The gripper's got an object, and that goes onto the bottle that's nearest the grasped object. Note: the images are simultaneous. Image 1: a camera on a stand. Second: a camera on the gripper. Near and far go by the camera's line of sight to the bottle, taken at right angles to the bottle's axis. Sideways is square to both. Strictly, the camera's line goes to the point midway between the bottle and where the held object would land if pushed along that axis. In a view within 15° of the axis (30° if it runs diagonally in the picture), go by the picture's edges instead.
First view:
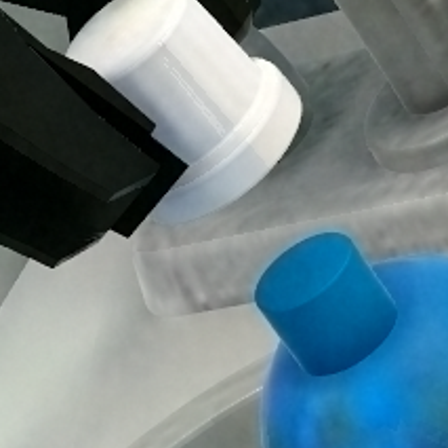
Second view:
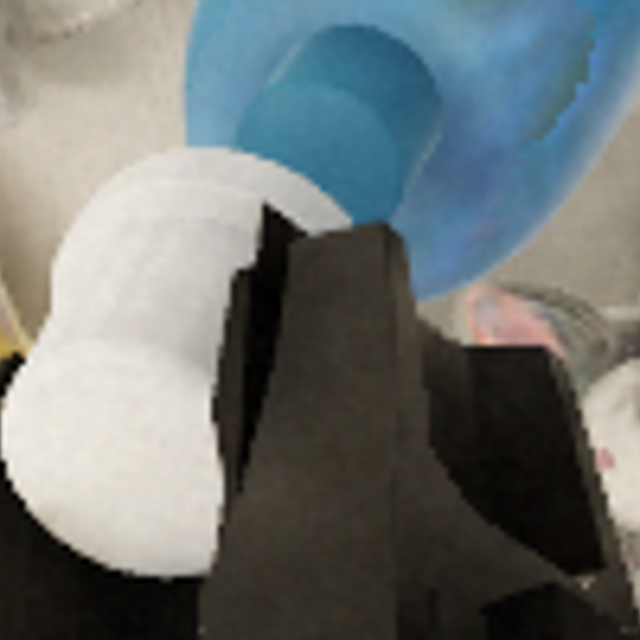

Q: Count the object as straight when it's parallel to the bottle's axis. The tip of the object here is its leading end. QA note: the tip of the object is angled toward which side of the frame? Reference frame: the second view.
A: Left
